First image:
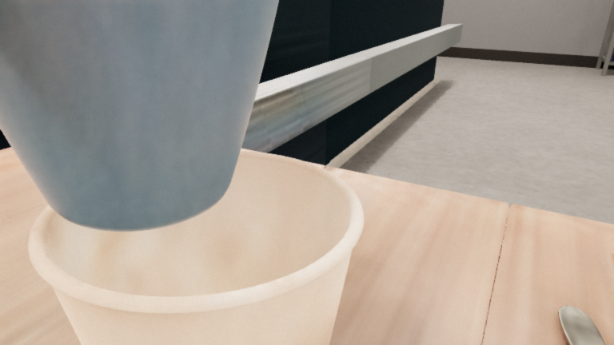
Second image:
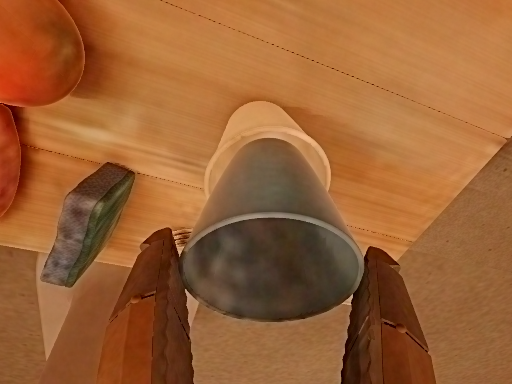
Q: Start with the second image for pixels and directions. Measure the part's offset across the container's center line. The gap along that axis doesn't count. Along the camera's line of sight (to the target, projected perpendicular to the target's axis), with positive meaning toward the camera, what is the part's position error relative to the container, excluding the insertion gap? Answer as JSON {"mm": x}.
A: {"mm": 17.9}

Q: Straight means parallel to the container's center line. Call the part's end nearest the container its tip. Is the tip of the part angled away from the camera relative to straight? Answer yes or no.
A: no

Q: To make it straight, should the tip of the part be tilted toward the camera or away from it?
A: The tip should be tilted 3° away from the camera.

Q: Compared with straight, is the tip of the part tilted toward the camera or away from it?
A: The tip is tilted 3° toward the camera.

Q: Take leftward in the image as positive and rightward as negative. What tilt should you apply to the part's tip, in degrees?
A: 6°

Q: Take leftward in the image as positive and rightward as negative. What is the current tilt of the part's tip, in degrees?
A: -6°

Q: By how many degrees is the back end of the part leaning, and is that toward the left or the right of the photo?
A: 6°, toward the left.
